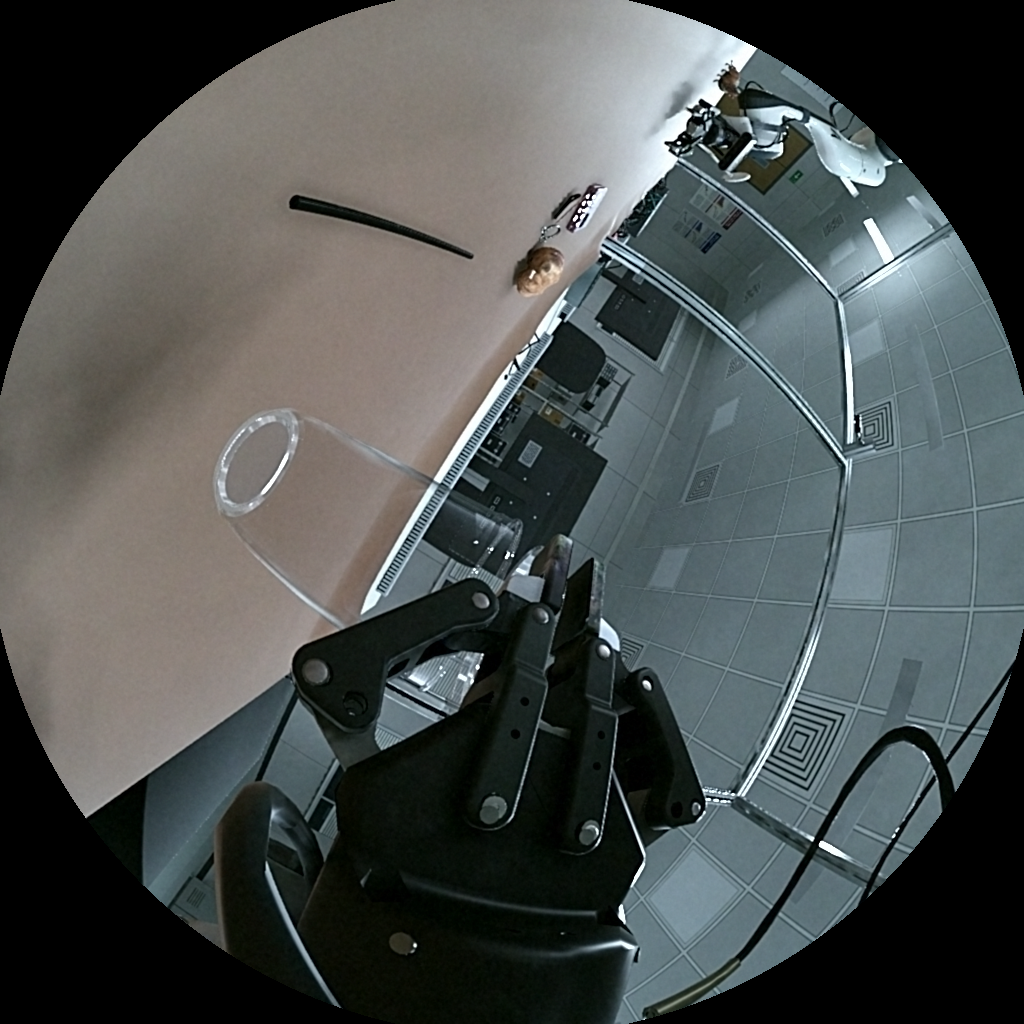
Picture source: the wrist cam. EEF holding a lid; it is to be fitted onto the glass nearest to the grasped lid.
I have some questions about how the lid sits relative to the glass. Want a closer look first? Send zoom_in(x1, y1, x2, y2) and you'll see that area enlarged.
zoom_in(280, 440, 600, 760)
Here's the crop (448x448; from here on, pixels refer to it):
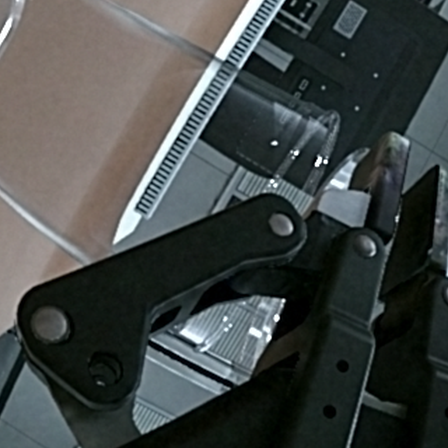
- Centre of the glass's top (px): x=265, y=231
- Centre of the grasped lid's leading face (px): x=296, y=269
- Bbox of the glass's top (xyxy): [198, 112, 340, 354]
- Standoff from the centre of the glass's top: 16 mm
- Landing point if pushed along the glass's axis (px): x=256, y=247
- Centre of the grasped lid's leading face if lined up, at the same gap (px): x=305, y=253

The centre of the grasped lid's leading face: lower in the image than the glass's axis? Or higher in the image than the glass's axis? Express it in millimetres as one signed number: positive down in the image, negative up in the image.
7

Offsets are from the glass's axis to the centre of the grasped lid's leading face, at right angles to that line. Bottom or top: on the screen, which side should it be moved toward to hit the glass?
top

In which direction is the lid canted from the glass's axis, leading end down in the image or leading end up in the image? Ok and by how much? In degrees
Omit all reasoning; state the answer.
Down, 1.6 deg

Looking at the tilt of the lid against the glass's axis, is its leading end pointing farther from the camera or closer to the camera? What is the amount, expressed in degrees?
Farther, 0.7 deg
